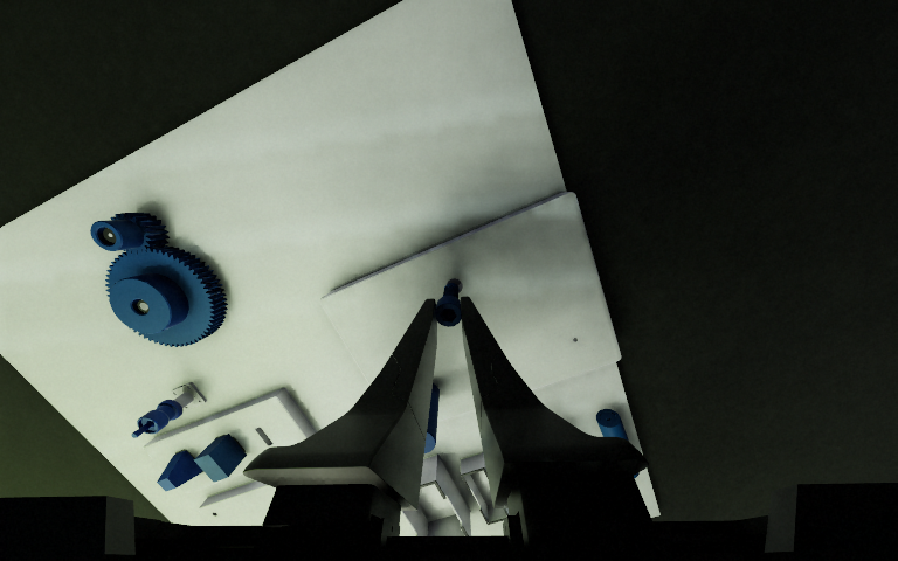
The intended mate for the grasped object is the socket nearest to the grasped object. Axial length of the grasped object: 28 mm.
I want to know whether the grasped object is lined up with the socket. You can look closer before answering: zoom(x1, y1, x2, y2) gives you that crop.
zoom(400, 220, 520, 340)
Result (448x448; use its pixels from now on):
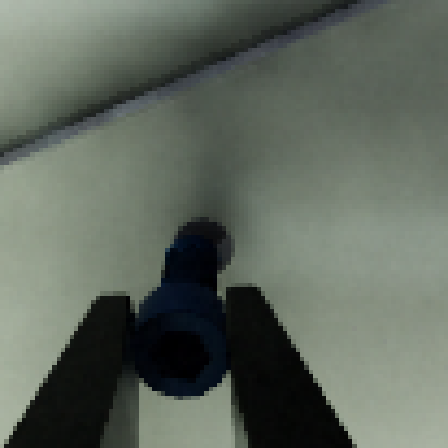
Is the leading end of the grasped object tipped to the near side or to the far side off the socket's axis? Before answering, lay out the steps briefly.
If it were straight, the grasped object would be seen about 18° from end-on
It's seen about 25° from end-on
Its tail end leans 25 - 18 = 7° to the far side, so its leading end points to the near side
=> near side
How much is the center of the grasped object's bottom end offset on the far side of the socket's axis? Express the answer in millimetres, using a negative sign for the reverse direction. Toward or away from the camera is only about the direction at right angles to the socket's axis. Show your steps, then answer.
Leading end at (192, 258), socket at (202, 248)
Gap along the axis ≈ 1.6 mm
Pushed straight in, it lands at (192, 255)
Its miss has a component of 6.5 px to the far side
Scale that way ≈ 6.37 px/mm
Offset = 6.5 / 6.37 = 1.0 mm
=> 1.0
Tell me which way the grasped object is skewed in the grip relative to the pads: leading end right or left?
right
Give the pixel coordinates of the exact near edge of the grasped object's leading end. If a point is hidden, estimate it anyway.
(192, 233)
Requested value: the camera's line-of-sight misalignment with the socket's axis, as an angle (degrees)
17 degrees
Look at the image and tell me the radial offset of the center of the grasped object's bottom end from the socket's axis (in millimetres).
1.8 mm
